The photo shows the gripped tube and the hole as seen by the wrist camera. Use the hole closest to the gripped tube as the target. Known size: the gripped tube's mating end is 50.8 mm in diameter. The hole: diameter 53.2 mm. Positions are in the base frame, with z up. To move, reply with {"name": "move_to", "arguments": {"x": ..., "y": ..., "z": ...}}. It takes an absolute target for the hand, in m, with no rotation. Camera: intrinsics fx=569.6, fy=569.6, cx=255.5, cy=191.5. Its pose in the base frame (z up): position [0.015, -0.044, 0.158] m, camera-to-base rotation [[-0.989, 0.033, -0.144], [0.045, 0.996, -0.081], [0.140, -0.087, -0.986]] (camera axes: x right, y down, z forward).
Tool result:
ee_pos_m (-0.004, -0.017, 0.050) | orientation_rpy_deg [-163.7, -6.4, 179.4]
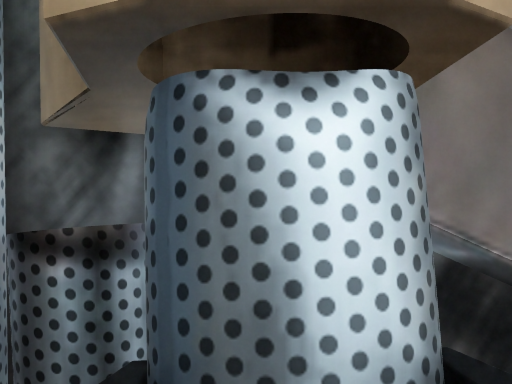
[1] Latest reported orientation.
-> [-163.7, -6.4, 179.4]

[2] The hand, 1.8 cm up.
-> {"name": "move_to", "arguments": {"x": -0.004, "y": -0.017, "z": 0.068}}
